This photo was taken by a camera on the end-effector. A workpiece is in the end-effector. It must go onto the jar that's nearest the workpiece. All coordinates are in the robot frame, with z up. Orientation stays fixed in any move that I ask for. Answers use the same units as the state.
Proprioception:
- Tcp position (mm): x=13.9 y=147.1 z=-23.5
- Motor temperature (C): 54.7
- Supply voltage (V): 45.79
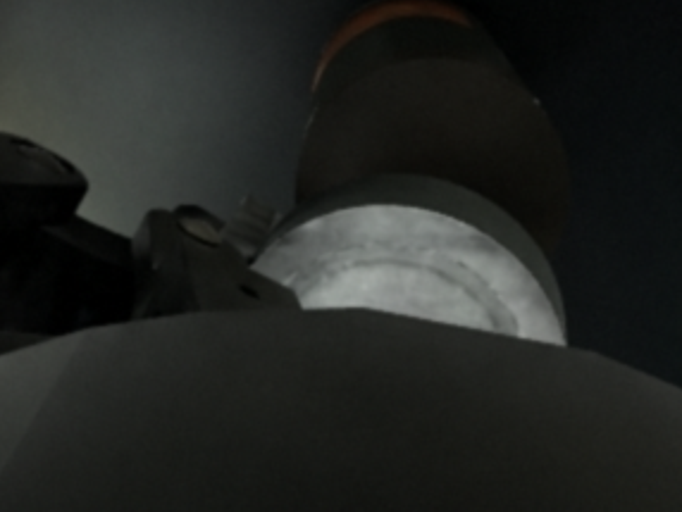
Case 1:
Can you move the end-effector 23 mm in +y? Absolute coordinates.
x=13.9 y=170.1 z=-23.5
